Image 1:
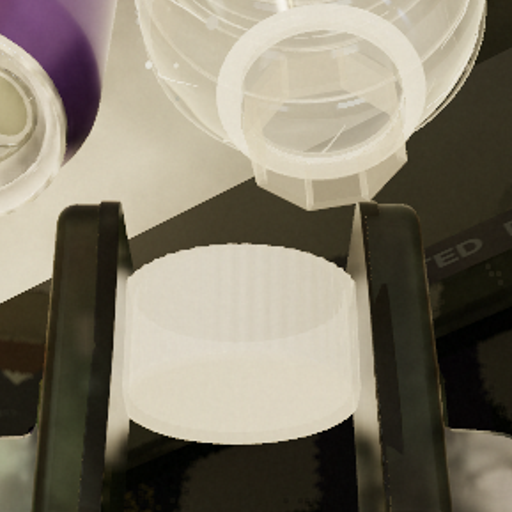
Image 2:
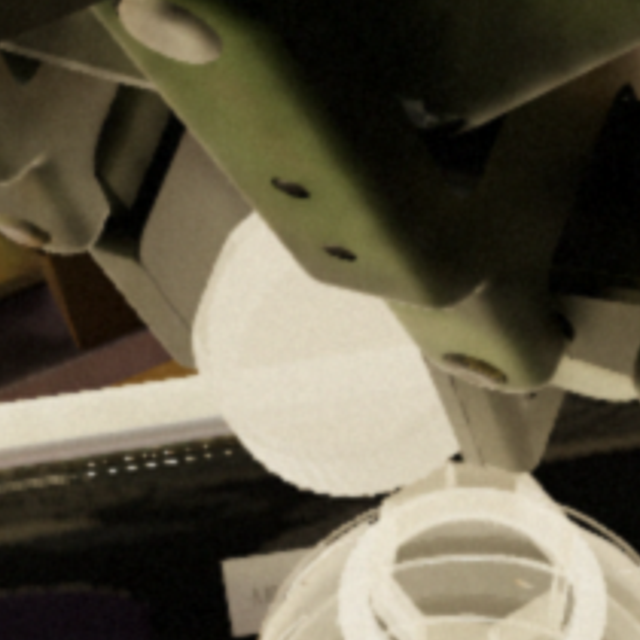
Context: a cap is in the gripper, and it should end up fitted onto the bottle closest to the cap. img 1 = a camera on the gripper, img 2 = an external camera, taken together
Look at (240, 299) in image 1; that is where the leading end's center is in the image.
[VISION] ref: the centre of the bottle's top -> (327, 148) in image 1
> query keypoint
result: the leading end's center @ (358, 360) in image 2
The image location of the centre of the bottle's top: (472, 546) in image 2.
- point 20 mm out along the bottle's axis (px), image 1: (337, 242)
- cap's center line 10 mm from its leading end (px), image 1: (240, 377)
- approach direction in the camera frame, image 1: [-0.03, -0.60, 0.80]
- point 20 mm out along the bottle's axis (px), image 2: (473, 450)
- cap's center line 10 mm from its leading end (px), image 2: (339, 327)
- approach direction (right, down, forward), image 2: [0.12, 0.50, 0.86]
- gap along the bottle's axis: 30.1 mm
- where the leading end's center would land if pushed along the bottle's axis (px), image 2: (371, 513)
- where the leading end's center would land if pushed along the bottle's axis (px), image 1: (240, 149)
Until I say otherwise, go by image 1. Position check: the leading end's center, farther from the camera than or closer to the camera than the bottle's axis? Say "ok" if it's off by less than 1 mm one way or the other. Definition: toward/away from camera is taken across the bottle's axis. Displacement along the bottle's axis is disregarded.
ok
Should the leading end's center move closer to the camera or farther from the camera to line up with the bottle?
farther
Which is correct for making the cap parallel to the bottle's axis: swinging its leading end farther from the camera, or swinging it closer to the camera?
farther
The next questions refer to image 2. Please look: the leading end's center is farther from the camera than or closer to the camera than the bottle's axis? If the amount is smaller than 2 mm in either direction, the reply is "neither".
farther
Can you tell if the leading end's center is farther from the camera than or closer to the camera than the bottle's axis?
farther
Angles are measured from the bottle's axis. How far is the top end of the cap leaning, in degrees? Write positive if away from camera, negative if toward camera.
-18°
